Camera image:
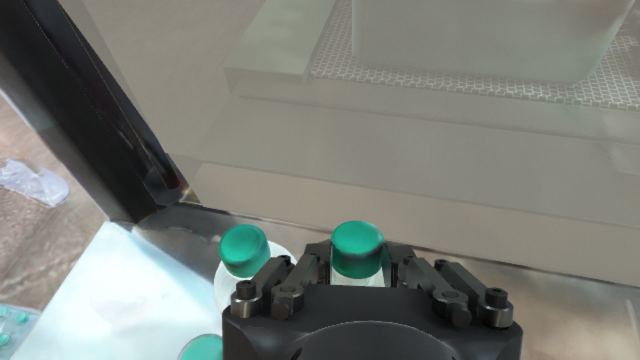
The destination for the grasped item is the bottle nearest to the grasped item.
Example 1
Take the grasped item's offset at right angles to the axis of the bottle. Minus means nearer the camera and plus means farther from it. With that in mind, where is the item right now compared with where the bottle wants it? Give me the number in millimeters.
-2.4 mm

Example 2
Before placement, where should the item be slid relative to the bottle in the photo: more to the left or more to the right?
It should be slid more to the left.

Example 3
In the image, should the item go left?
Yes

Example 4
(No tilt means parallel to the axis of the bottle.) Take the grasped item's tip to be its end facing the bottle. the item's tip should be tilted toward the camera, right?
no

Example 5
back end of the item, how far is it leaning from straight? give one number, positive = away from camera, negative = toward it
+15°

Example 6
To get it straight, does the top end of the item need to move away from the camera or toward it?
Toward
